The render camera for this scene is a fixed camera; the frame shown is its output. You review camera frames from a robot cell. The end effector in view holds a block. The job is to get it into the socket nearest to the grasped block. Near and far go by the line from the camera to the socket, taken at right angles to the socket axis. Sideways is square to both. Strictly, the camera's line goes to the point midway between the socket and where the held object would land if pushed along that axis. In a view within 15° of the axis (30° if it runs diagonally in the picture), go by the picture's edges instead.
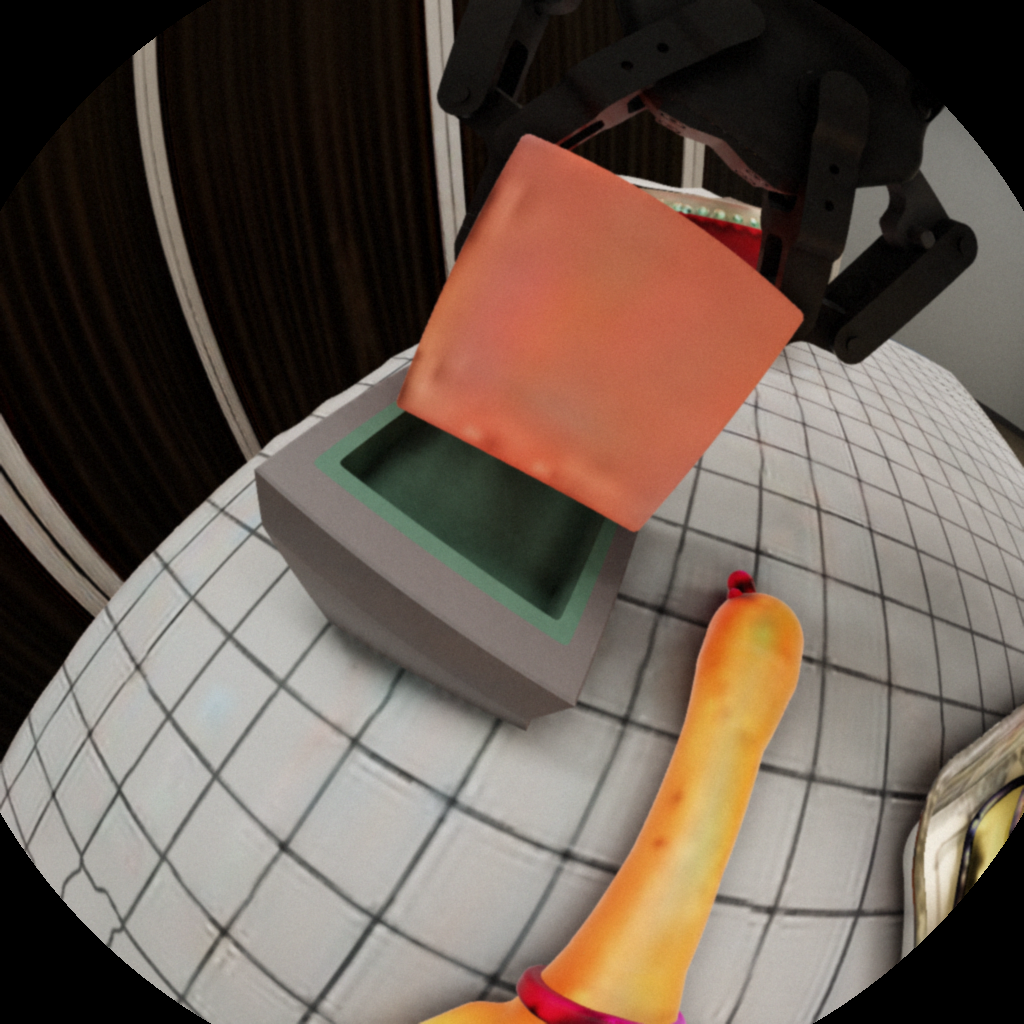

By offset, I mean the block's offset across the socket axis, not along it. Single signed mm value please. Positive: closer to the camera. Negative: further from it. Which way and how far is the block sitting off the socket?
-15

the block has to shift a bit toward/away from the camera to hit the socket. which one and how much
toward, 15 mm

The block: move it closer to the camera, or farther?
Closer

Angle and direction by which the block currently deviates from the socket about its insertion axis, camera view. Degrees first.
11° counterclockwise

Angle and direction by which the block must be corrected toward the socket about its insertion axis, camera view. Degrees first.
11° clockwise

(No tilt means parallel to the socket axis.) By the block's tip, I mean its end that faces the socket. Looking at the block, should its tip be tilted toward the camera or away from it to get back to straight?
away
